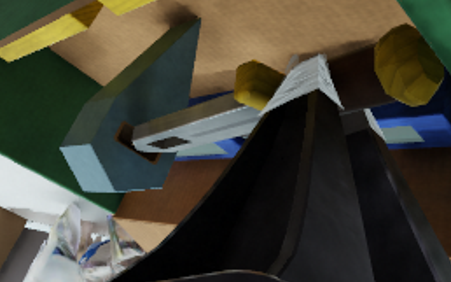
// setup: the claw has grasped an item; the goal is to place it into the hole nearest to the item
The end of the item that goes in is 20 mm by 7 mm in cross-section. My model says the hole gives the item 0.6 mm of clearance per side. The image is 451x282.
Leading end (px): (140,143)
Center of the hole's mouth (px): (139,143)
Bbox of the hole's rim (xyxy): [116, 122, 161, 163]
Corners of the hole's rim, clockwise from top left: (125,122), (161,146), (153,163), (116,139)
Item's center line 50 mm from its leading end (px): (209,123)
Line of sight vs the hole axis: 32°
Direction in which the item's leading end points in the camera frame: [-0.67, 0.25, 0.69]
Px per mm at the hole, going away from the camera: 2.0
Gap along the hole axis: 1.8 mm
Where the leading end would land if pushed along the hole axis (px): (138,143)
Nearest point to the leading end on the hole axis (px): (141,143)
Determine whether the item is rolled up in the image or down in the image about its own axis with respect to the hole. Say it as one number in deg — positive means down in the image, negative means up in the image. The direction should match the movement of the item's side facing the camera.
14
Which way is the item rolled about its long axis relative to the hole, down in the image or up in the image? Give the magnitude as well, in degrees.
Down, 14°
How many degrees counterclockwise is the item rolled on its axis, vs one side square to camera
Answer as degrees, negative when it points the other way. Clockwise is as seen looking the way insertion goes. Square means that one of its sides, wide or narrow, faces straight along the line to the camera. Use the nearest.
-29
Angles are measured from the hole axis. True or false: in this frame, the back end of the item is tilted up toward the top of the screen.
True
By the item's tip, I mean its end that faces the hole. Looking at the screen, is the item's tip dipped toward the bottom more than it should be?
Yes
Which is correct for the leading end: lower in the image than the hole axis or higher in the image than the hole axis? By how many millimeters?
Higher, 0.1 mm
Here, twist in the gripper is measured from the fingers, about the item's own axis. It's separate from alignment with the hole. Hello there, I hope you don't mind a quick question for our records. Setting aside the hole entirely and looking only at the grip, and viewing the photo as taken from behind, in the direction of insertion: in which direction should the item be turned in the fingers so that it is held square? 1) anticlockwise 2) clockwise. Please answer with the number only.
2
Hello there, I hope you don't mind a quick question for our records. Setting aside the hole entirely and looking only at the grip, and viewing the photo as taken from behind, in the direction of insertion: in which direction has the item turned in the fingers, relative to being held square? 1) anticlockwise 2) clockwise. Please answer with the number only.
1
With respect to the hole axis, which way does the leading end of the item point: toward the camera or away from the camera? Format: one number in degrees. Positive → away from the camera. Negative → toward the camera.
2
